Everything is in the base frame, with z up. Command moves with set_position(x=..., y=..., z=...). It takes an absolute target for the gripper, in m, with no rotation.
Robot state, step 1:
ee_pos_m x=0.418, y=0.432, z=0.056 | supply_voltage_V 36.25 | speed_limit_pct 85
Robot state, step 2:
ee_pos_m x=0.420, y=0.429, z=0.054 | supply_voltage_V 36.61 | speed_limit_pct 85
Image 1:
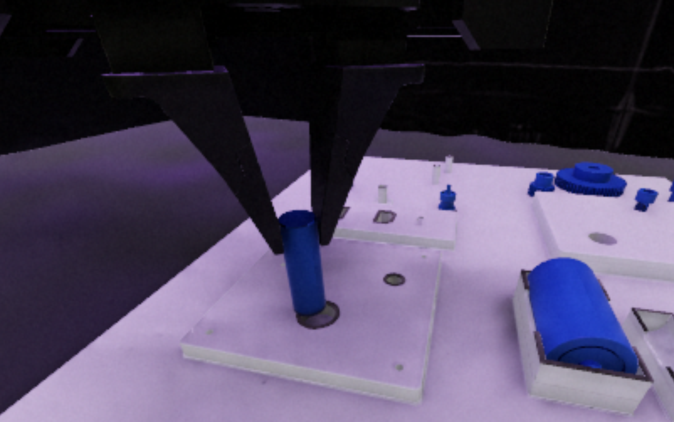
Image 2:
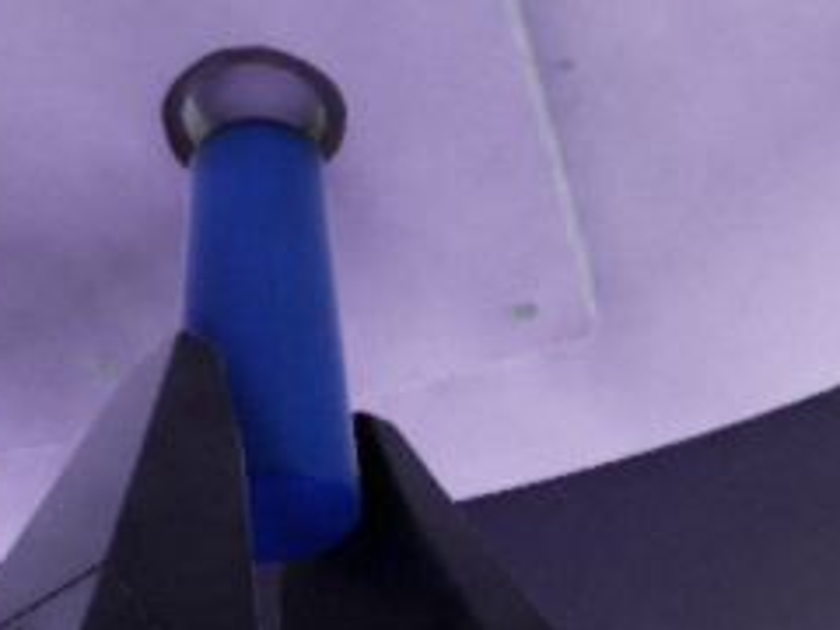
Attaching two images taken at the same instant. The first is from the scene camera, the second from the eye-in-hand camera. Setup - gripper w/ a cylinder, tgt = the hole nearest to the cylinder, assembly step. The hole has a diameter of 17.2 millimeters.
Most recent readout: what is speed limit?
85%
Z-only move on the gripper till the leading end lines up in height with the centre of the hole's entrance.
set_position(x=0.420, y=0.429, z=0.051)
